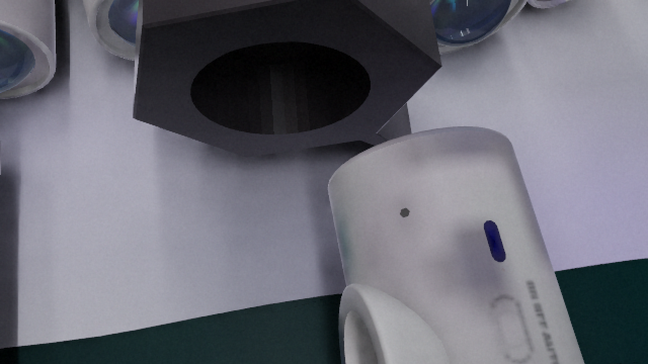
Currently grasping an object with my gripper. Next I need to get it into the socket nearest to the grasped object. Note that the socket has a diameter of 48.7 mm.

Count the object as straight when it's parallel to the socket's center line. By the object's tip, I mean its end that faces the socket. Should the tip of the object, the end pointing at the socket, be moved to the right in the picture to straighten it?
Yes

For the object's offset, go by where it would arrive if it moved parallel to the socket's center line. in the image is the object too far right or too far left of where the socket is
too far right

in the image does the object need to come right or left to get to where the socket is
left
